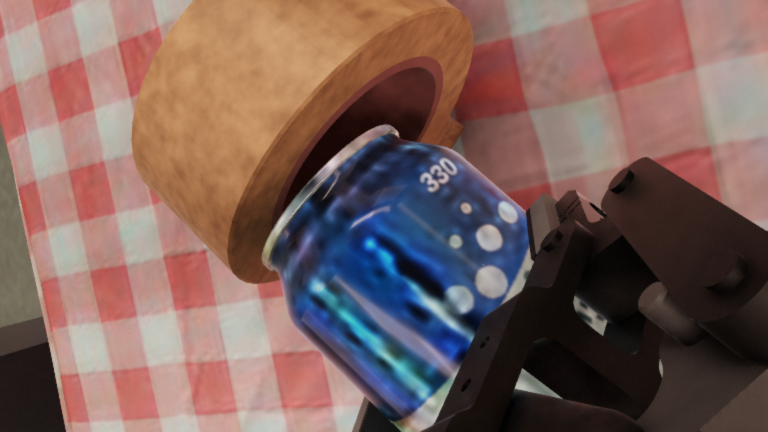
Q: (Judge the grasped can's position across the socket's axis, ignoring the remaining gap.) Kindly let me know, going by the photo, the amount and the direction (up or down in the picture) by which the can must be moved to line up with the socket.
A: Up, 15.1 mm
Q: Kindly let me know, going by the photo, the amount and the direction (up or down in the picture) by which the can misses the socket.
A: Down, 15.1 mm
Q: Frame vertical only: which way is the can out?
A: Toward the bottom
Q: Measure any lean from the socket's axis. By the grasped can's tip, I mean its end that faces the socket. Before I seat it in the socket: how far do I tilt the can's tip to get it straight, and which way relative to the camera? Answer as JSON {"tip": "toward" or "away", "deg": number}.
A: {"tip": "away", "deg": 6.9}
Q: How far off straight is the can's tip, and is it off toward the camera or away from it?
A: 6.9°, toward the camera
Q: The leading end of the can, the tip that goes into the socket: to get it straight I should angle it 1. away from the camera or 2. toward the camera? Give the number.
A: 1
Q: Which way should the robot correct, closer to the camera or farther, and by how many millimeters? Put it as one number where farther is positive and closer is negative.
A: +17.7 mm
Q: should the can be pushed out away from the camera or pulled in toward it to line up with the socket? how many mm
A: pushed out away from the camera, 17.7 mm
